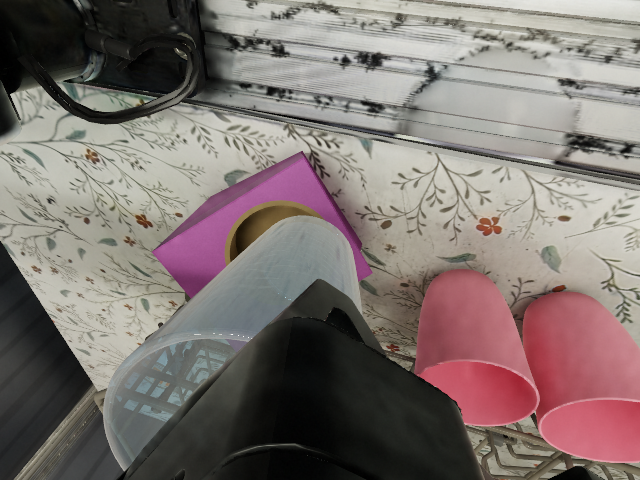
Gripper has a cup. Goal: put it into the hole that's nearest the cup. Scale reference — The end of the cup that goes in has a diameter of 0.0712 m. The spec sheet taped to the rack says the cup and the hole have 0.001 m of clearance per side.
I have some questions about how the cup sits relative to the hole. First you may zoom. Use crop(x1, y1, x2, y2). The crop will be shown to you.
crop(160, 90, 440, 370)
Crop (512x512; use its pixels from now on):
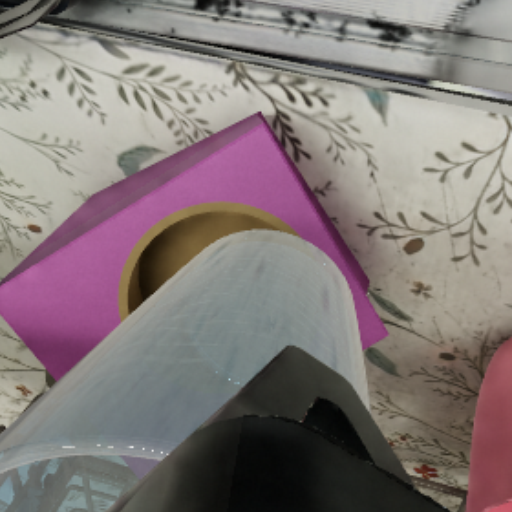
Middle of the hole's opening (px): (222, 302)
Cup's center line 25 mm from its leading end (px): (254, 344)

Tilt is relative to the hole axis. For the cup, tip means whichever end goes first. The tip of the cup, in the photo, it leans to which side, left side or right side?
right
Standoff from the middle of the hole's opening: 15 mm
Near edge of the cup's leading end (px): (257, 228)
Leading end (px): (265, 314)
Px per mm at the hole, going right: 2.6
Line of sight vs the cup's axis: 25°
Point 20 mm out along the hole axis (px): (223, 321)
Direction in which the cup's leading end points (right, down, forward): [0.10, -0.34, 0.93]
